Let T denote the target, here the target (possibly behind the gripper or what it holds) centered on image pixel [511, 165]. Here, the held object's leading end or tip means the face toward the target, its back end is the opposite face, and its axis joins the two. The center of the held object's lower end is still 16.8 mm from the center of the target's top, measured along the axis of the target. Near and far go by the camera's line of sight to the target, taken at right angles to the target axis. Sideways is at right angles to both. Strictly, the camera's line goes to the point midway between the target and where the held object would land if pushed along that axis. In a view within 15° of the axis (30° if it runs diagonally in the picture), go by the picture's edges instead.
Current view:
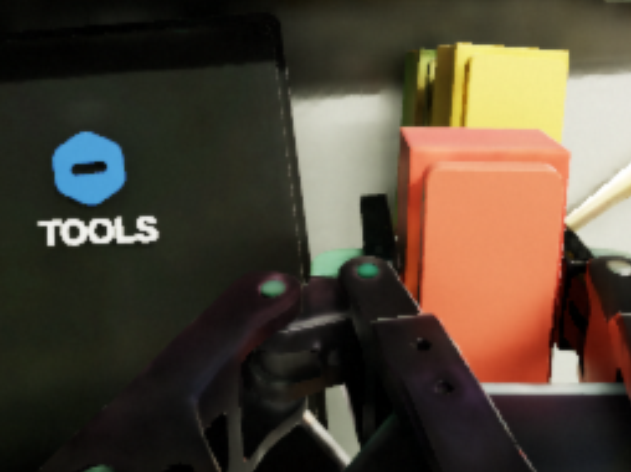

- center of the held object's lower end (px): (462, 256)
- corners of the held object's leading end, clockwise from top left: (399, 126), (540, 128), (520, 378), (391, 374)
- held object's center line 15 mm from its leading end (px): (476, 287)
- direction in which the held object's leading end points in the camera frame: [0.04, -0.19, 0.98]
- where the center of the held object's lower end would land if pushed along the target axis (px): (441, 238)
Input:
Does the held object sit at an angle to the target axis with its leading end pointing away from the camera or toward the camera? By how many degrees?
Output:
1.7° away
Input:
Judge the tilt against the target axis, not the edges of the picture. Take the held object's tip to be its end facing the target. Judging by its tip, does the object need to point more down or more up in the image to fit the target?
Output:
down
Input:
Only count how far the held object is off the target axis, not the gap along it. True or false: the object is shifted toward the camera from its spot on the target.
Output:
True
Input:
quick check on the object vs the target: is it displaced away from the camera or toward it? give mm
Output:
toward the camera, 6.4 mm
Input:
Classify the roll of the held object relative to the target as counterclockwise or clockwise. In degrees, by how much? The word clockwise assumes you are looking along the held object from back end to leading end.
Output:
3.7° counterclockwise
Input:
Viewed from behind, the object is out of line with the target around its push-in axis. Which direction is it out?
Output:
Counterclockwise
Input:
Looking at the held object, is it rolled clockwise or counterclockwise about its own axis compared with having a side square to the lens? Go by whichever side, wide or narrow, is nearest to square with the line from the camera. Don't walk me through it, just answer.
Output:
clockwise
